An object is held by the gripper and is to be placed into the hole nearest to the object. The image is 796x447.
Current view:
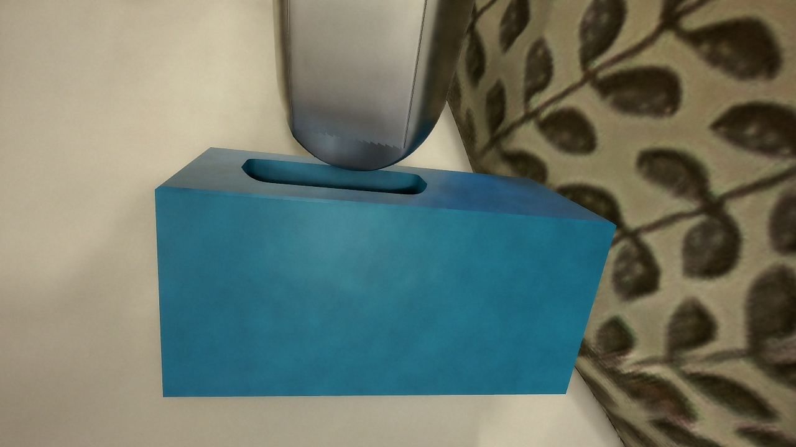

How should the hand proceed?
Tilt the object's rear end 6° away from the viewer, pivoting on its leading end. Twist it 20° anticlockwise, as seen from its rear end. Move the object 3.1 mm to the left. Then slide it straight in.

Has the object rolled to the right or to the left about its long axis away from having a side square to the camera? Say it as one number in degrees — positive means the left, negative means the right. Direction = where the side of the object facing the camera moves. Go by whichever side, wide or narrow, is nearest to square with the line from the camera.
14

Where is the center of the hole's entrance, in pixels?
(338, 176)

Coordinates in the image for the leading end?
(353, 165)

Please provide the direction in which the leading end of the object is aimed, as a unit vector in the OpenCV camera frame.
[-0.13, 0.91, 0.40]

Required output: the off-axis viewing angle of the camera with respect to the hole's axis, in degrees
77

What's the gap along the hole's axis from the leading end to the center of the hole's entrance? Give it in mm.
3.0 mm

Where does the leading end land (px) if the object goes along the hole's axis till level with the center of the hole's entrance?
(351, 178)
